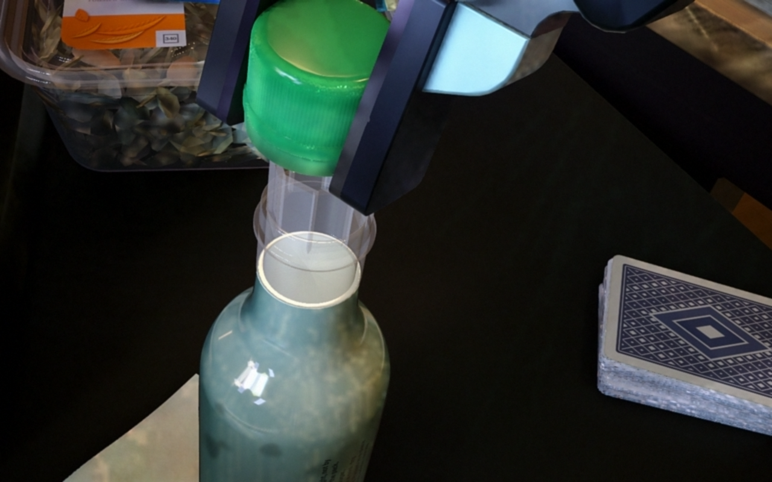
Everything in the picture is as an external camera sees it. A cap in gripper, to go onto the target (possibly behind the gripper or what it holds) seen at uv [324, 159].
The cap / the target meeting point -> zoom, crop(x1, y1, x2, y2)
crop(170, 0, 500, 330)
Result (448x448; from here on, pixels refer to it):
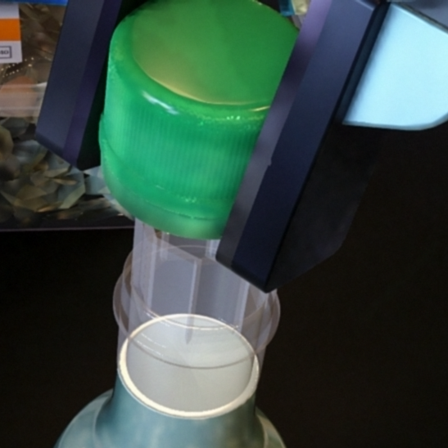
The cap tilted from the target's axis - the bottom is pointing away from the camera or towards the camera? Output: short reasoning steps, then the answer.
If it were straight, the cap would be seen about 52° from end-on
It's seen about 47° from end-on
Its upper end leans 52 - 47 = 5° towards the camera, so its bottom points away from the camera
Final answer: away
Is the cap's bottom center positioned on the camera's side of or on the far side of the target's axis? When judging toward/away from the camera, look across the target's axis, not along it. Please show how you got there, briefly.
Bottom at [198, 170], target at [210, 217]
Gap along the axis ≈ 13.7 mm
Pushed straight on, it lands at [189, 248]
Its miss has a component of 34.3 px towards the camera
Scale that way ≈ 4.7 px/mm
Offset = 34.3 / 4.7 = 7.3 mm
Final answer: camera's side
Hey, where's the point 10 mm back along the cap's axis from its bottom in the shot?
[208, 111]
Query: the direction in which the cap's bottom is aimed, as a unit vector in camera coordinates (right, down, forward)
[-0.18, 0.63, 0.76]
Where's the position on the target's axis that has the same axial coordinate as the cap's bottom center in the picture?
[220, 139]
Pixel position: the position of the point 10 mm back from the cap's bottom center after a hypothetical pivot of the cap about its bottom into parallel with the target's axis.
[206, 107]
